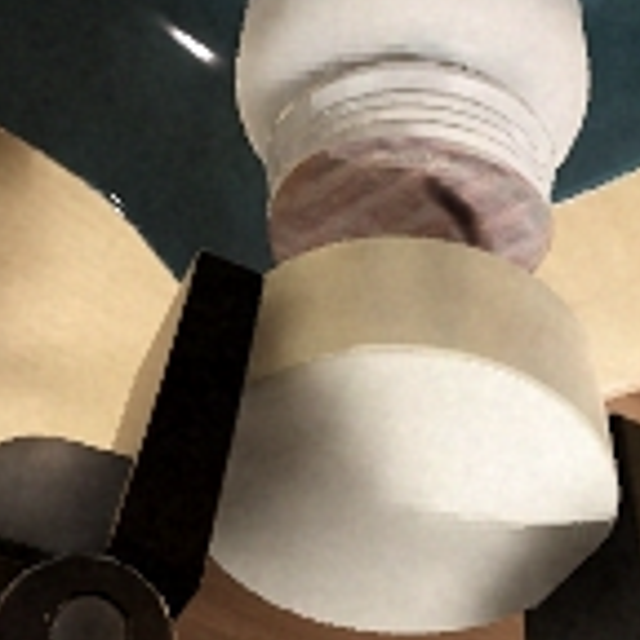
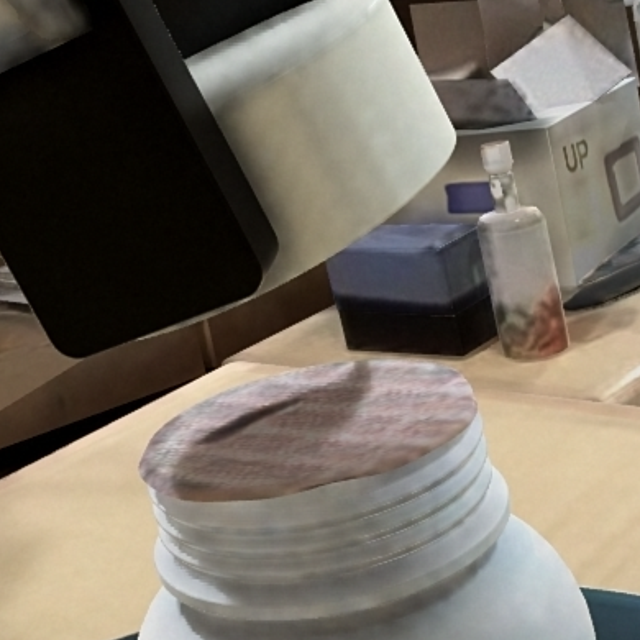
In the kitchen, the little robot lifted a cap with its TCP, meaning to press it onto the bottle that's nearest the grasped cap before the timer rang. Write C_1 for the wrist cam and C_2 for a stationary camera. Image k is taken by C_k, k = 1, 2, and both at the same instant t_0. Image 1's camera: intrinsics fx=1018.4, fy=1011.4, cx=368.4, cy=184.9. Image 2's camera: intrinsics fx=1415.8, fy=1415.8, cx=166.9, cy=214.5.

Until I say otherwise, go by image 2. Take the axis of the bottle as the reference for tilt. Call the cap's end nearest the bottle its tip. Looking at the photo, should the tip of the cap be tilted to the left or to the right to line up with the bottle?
To the left.
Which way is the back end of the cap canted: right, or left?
It's canted left.
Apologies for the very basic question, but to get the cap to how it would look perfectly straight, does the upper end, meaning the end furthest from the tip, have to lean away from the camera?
Yes
